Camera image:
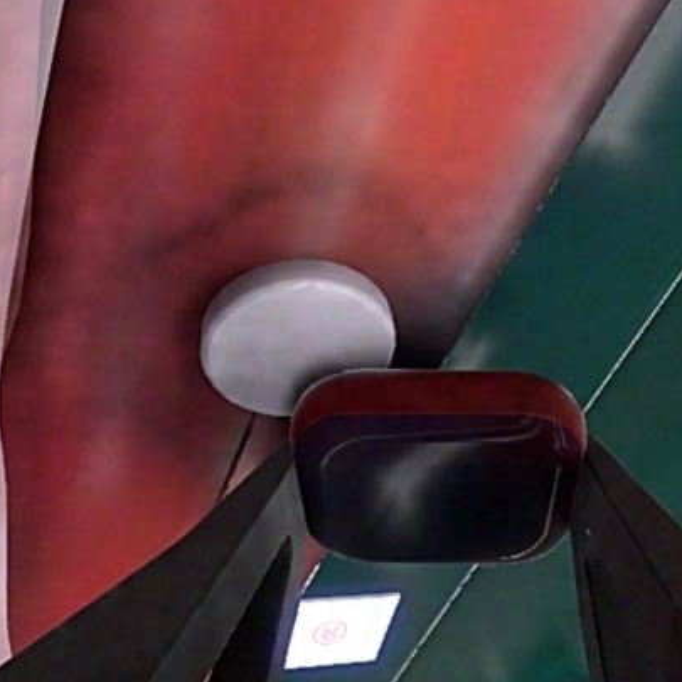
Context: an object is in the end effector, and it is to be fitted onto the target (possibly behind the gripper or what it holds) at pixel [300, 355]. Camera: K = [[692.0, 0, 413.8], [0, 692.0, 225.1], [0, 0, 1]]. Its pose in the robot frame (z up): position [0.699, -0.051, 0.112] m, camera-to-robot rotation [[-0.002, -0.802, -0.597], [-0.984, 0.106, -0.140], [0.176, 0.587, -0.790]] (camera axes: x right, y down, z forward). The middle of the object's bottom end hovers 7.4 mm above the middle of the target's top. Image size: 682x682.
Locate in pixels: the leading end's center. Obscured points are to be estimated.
(436, 439)
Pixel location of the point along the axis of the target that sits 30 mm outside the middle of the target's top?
(312, 539)
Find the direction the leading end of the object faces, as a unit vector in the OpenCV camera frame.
[0.02, -0.58, 0.81]
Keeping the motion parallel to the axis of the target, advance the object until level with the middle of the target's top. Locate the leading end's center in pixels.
(428, 403)
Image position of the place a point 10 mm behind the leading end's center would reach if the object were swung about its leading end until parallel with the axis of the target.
(450, 493)
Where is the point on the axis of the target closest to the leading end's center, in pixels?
(303, 393)
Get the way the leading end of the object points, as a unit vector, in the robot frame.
[-0.02, -0.20, -0.98]
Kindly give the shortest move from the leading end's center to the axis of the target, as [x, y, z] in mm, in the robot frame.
[15.8, 20.2, 0.0]
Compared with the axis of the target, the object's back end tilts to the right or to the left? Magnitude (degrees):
left, 11 deg
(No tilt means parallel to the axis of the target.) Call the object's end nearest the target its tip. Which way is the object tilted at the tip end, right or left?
Right
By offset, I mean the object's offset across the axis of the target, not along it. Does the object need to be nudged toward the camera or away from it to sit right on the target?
Toward it
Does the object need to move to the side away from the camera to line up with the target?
No
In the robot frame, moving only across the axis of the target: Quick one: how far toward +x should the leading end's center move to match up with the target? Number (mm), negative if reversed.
15.8
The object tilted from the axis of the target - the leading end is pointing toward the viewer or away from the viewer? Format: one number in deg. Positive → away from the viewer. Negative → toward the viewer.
2
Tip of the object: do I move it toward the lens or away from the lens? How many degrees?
Toward the lens, 2°
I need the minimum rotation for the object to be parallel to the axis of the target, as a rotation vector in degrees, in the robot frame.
[11, -1, 0]
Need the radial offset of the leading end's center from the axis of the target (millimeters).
25.7 mm
